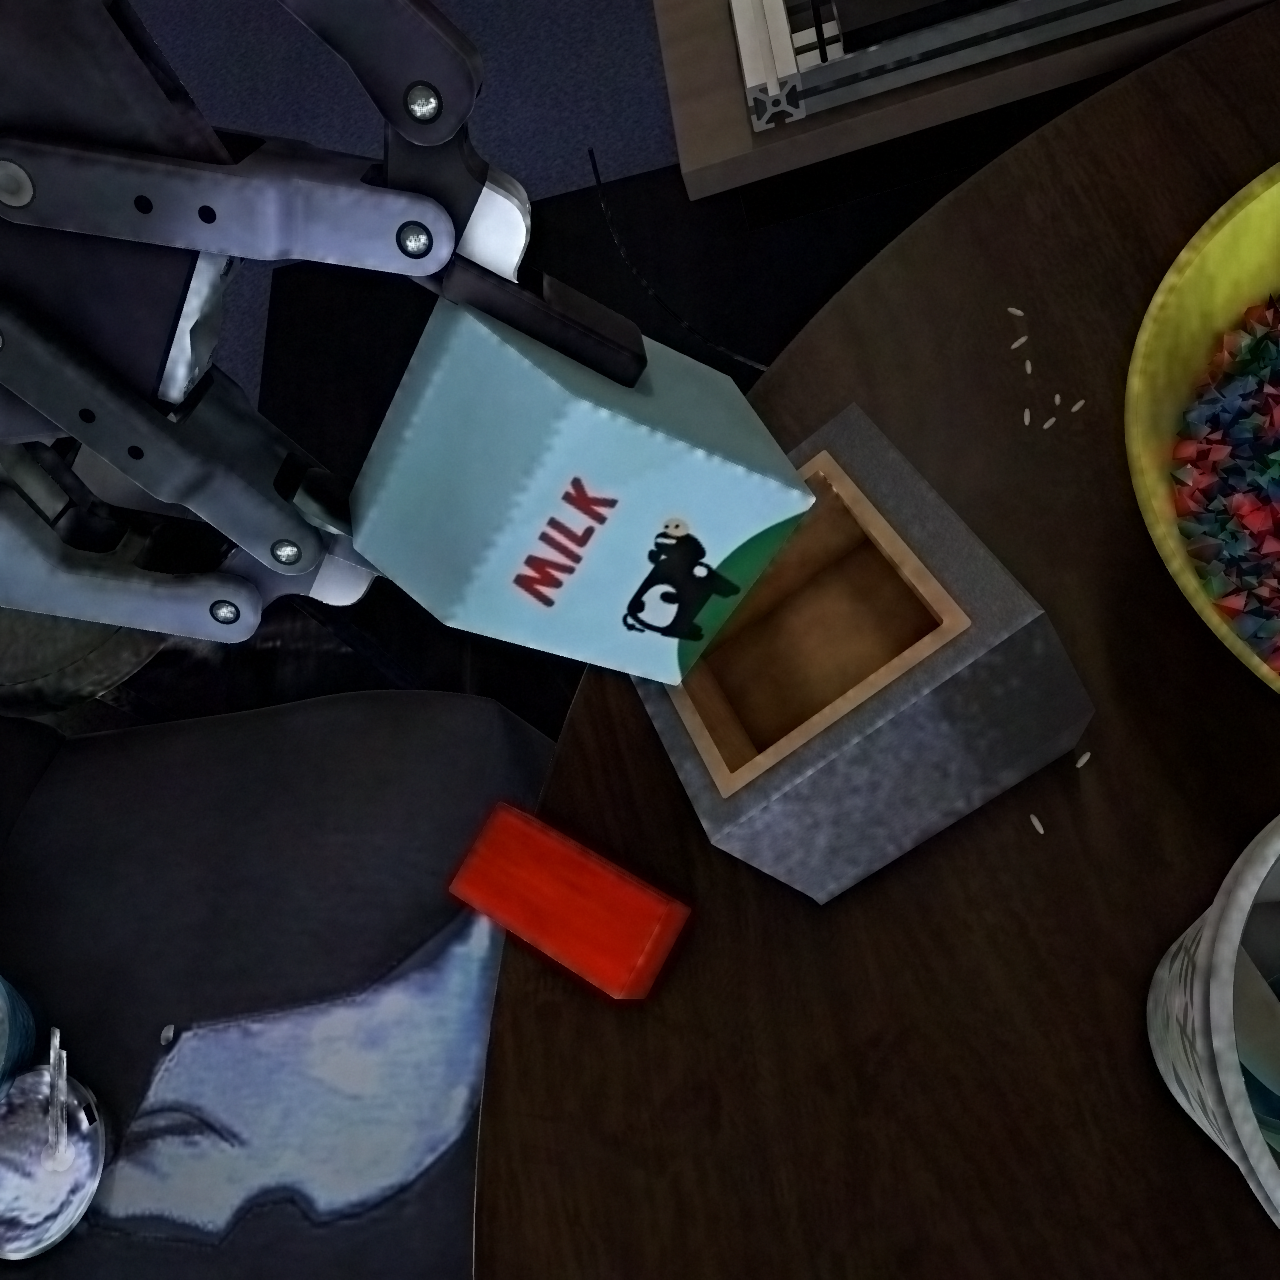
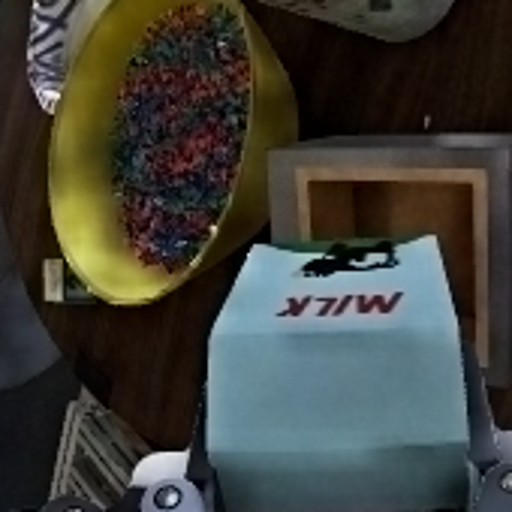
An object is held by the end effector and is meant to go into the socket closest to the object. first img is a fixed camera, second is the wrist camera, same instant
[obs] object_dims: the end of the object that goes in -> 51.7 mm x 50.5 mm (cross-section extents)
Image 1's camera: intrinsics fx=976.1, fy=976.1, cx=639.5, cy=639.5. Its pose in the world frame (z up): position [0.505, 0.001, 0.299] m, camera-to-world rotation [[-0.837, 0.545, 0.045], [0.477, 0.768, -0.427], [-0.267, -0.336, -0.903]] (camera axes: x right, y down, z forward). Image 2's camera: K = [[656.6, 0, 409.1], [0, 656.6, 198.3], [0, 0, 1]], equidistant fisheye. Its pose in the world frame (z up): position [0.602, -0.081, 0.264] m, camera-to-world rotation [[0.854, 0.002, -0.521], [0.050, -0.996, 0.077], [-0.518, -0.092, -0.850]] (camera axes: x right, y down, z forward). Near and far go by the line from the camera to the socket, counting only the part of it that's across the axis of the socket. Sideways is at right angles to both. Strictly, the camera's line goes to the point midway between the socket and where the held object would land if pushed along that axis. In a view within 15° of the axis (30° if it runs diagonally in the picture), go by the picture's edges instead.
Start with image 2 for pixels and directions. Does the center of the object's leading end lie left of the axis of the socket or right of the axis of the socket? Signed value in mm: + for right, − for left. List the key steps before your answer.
Leading end at x=350, y=320, socket at x=389, y=266
Gap along the axis ≈ 29.8 mm
Pushed straight in, it lands at x=388, y=291
Its miss has a component of 1.1 px left
Scale that way ≈ 2.84 px/mm
Offset = 1.1 / 2.84 = 0.4 mm
Answer: -0.4
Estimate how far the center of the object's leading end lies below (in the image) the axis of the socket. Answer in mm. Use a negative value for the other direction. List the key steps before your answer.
Leading end at x=350, y=320, socket at x=389, y=266
Gap along the axis ≈ 29.8 mm
Pushed straight in, it lands at x=388, y=291
Its miss has a component of 24.8 px down in the image
Scale that way ≈ 2.91 px/mm
Offset = 24.8 / 2.91 = 8.5 mm
Answer: 8.5
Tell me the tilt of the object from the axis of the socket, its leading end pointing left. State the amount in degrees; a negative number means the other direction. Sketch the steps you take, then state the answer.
Leading end at x=350, y=320
50 mm back along its center line: x=344, y=420
If it were straight, that would be at x=257, y=390
The difference has a component of 78.3 px right
At about 3.98 px/mm, that's 78.3 / 3.98 = 19.7 mm
Its back end leans asin(19.7 / 50) = 23° that way, so its leading end points left
Answer: 23
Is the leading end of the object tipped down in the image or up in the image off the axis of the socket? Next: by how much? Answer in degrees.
Up, 7 degrees
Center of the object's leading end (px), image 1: x=704, y=528
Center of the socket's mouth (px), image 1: x=777, y=614
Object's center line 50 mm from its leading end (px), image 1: x=499, y=453
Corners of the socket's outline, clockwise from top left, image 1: x=641, y=607, x=820, y=467, x=944, y=622, x=729, y=775
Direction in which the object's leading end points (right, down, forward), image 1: [0.83, 0.23, 0.51]
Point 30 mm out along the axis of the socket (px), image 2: x=350, y=293
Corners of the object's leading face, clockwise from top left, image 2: x=252, y=243, x=437, y=234, x=440, y=387, x=274, y=395
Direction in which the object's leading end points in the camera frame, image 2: [-0.05, -0.28, 0.96]
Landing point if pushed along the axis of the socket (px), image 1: x=763, y=588
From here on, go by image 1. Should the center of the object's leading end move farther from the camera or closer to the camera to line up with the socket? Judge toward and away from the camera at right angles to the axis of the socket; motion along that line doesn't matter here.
Closer
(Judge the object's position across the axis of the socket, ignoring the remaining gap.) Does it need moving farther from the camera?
No.
